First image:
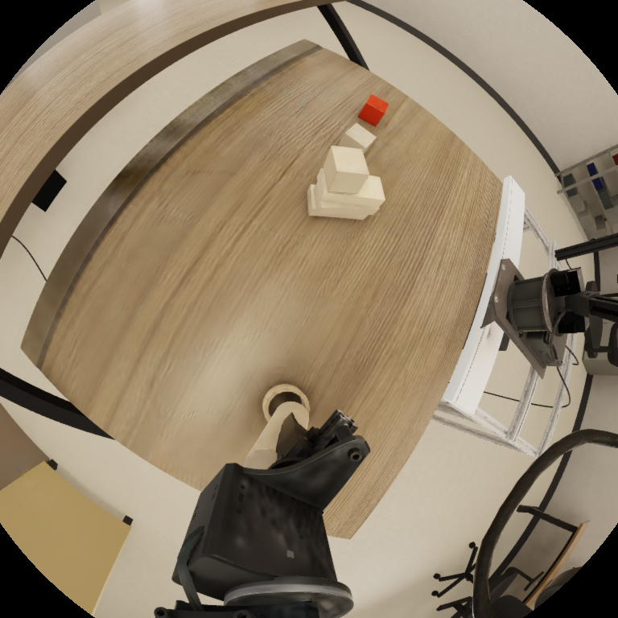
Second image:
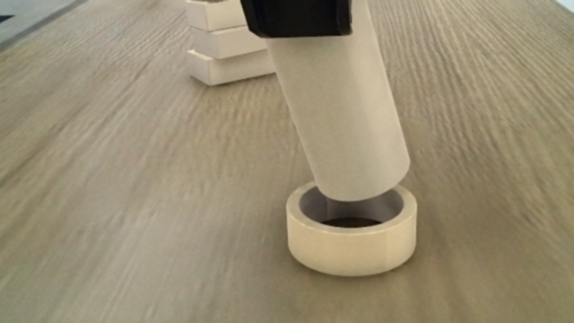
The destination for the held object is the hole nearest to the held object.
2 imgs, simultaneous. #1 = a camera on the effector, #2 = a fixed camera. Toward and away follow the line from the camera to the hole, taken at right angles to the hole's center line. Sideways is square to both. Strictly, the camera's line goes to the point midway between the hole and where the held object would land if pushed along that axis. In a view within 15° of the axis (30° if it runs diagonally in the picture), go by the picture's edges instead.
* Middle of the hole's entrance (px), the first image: (287, 409)
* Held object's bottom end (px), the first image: (291, 417)
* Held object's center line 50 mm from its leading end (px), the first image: (281, 441)
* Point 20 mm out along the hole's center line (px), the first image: (291, 416)
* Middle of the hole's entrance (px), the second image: (351, 201)
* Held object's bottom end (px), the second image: (362, 171)
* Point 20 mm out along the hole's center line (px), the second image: (350, 143)
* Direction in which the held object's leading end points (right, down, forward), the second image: [0.31, 0.80, 0.52]
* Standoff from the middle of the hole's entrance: 11.6 mm
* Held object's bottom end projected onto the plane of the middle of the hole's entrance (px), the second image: (362, 205)
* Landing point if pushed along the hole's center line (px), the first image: (289, 413)
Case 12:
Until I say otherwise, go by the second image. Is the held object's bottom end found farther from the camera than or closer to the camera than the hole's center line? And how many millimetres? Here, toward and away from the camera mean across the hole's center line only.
Closer, 2.2 mm
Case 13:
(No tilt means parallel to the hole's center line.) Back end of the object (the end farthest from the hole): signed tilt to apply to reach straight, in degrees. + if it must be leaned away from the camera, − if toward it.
11°
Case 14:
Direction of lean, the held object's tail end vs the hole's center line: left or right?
Left
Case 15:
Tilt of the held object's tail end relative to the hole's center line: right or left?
Left
